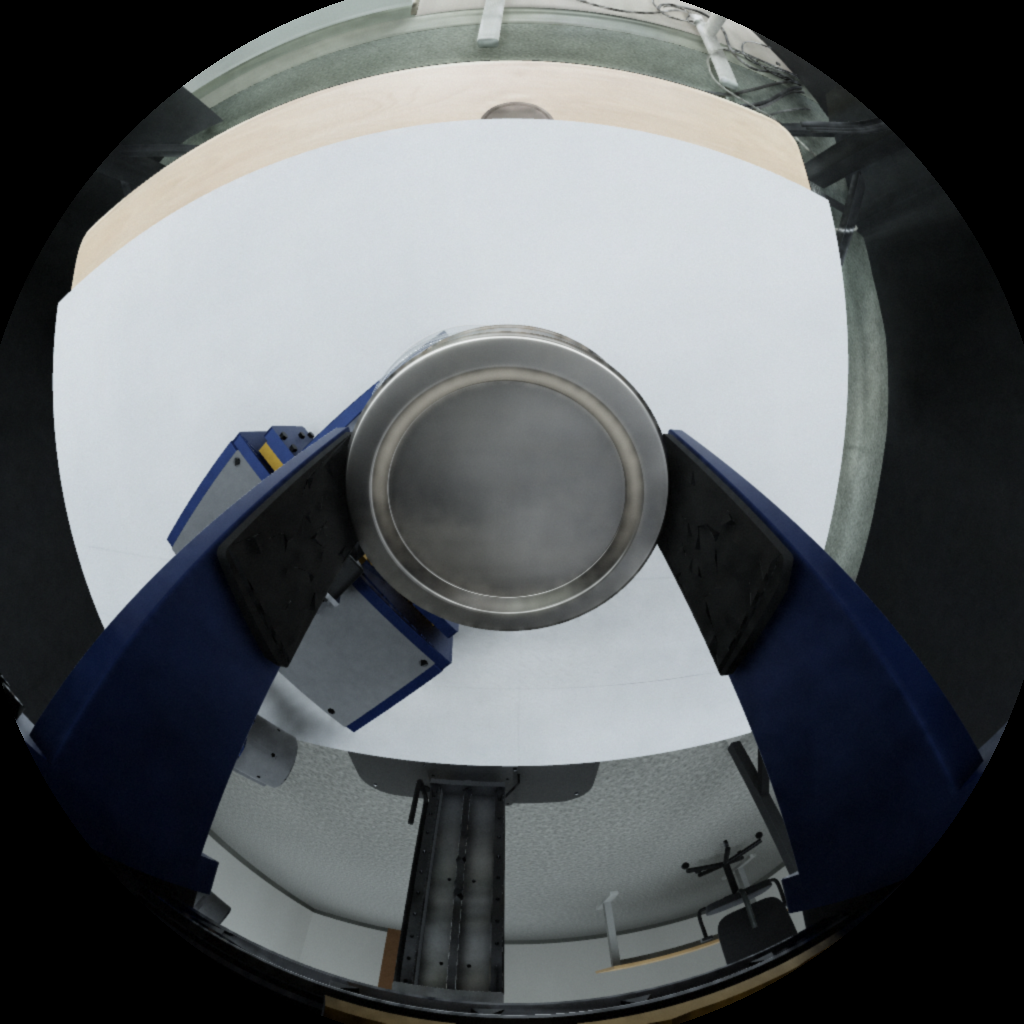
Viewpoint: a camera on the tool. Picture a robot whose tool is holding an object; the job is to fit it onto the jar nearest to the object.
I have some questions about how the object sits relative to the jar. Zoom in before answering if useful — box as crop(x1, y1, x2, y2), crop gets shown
crop(240, 190, 730, 680)
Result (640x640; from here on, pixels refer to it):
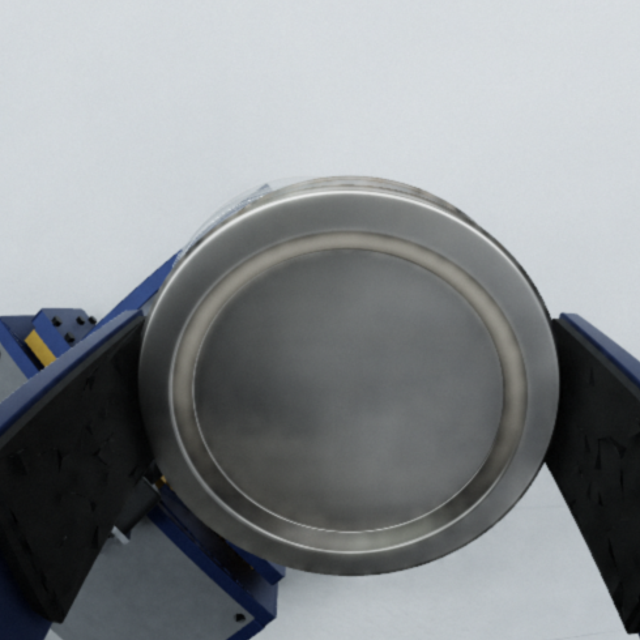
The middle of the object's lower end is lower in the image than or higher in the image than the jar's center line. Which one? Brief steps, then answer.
Leading end at [349, 370], jar at [291, 325]
Gap along the axis ≈ 10.2 mm
Pushed straight on, it lands at [350, 361]
Its miss has a component of 36.8 px down in the image
Scale that way ≈ 4.64 px/mm
Offset = 36.8 / 4.64 = 7.9 mm
Answer: Lower
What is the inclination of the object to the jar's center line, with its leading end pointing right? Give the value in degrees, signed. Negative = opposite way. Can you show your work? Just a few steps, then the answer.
Leading end at [349, 370]
20 mm back along its center line: [347, 418]
If it were straight, that would be at [348, 394]
The difference has a component of 1.7 px left
At about 6.45 px/mm, that's 1.7 / 6.45 = 0.3 mm
Its rear end leans asin(0.3 / 20) = 1° that way, so its leading end points right
Answer: +1
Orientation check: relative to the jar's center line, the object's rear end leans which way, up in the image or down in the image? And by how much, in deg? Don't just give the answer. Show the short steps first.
Leading end at [349, 370]
20 mm back along its center line: [347, 418]
If it were straight, that would be at [348, 394]
The difference has a component of 24.0 px down in the image
At about 6.23 px/mm, that's 24.0 / 6.23 = 3.9 mm
Its rear end leans asin(3.9 / 20) = 11° that way, so its leading end points up in the image
Answer: Down, 11°
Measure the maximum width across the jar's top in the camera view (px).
277 px
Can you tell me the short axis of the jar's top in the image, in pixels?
271 px
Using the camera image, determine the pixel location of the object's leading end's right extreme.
[532, 373]
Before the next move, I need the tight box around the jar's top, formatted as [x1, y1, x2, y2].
[159, 184, 435, 459]
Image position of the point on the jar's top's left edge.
[158, 329]
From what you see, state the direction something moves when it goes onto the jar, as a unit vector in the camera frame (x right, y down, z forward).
[0.00, -0.29, 0.96]
